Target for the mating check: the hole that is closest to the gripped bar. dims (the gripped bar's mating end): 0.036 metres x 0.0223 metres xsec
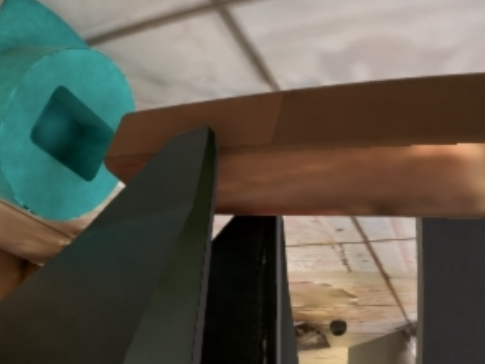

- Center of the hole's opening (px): (75, 135)
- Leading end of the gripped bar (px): (145, 165)
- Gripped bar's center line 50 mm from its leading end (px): (274, 159)
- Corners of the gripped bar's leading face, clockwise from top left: (125, 109), (182, 165), (164, 217), (100, 165)
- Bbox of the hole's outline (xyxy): [26, 81, 118, 184]
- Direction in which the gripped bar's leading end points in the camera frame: [-0.83, -0.01, 0.56]
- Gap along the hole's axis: 27 mm
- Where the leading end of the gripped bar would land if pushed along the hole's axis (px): (94, 152)
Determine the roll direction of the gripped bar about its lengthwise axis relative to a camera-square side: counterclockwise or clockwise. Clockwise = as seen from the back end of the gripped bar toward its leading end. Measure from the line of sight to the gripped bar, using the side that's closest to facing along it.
Clockwise
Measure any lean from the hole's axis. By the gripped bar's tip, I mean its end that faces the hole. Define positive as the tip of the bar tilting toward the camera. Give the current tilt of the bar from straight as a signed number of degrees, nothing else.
-2
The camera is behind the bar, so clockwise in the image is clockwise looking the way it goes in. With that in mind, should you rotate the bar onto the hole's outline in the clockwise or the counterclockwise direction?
Rotate it in the counterclockwise direction.
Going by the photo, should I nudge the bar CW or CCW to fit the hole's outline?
Nudge it 4° CCW.
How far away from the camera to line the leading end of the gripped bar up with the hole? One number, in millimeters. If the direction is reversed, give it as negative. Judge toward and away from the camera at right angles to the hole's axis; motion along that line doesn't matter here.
-11
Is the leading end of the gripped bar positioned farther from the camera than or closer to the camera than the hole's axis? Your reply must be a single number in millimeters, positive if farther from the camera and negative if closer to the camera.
11
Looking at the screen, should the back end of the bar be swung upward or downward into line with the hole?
downward
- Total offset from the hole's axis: 12 mm
